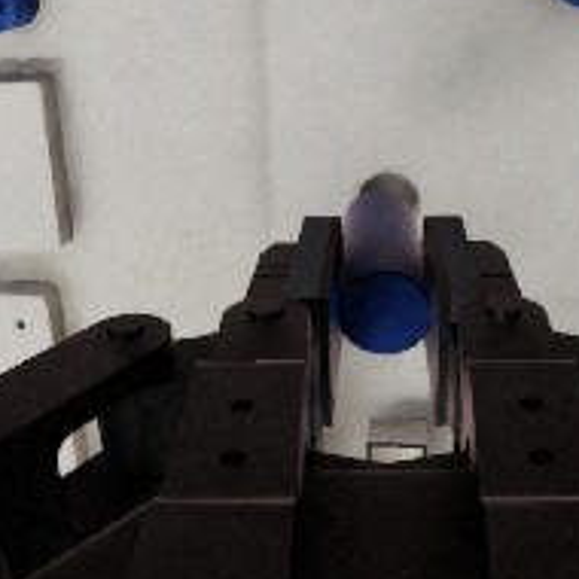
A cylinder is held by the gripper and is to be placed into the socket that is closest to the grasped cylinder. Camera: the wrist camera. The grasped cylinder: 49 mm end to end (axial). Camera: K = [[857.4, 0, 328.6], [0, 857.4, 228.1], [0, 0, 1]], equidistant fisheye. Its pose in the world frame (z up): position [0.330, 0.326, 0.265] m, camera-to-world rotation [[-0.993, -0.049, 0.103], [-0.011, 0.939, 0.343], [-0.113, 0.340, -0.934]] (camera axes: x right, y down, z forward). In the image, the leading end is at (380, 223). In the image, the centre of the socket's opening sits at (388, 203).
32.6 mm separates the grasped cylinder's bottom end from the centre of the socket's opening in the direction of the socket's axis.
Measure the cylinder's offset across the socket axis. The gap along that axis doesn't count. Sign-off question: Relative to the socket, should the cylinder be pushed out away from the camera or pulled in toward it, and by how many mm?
Out away from the camera, 6.2 mm
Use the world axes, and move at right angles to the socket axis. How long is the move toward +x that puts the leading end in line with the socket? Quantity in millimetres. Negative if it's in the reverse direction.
-0.5
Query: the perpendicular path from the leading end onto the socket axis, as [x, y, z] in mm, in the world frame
[-0.5, 6.3, 0.0]
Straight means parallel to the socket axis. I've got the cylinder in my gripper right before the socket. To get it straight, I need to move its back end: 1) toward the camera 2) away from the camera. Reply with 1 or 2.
2
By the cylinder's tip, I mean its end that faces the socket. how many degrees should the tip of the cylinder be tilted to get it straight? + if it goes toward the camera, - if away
+2°
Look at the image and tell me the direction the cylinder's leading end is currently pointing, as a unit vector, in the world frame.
[0.08, 0.03, -1.00]
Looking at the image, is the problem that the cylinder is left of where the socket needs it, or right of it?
It's left of it.
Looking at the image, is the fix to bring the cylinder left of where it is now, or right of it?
The fix is to bring it right.
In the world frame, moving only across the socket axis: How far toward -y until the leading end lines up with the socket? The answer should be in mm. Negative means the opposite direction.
-6.3
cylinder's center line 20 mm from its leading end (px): (382, 254)
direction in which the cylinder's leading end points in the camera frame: [0.04, -0.31, 0.95]
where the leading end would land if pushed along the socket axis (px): (387, 180)
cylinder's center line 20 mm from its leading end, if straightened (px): (374, 257)
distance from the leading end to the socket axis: 6.3 mm
